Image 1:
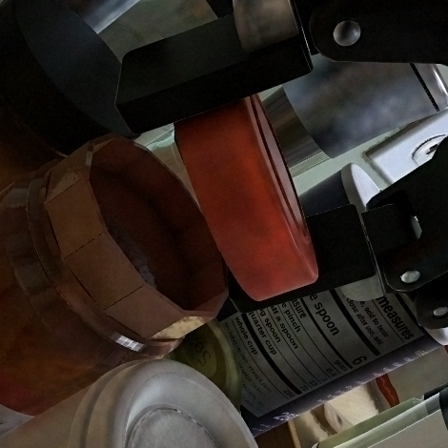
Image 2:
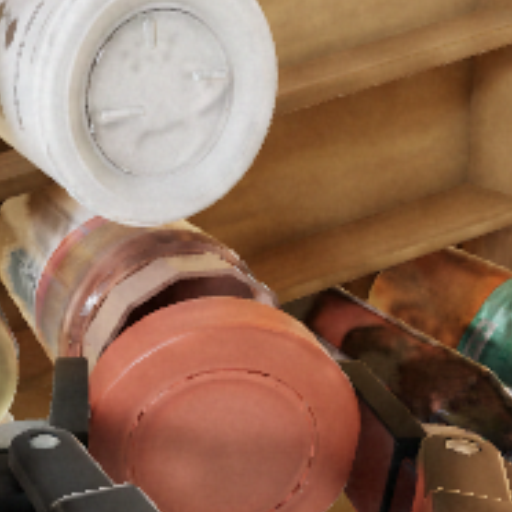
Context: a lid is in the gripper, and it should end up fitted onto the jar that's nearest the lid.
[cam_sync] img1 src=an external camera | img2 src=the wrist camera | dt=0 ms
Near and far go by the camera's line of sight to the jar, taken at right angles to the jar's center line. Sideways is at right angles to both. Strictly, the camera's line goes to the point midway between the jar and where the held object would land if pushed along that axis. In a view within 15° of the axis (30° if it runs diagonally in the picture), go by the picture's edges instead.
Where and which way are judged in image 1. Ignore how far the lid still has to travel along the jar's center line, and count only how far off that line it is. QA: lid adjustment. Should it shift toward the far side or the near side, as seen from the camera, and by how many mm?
Near side, 5.2 mm
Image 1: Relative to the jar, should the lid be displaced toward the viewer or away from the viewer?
Toward the viewer
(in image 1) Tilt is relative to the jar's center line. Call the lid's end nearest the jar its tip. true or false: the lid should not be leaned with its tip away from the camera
false
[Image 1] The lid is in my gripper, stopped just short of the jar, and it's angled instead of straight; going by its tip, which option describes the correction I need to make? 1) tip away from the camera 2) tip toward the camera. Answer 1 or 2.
1
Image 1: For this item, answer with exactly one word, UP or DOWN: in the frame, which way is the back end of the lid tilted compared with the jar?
DOWN
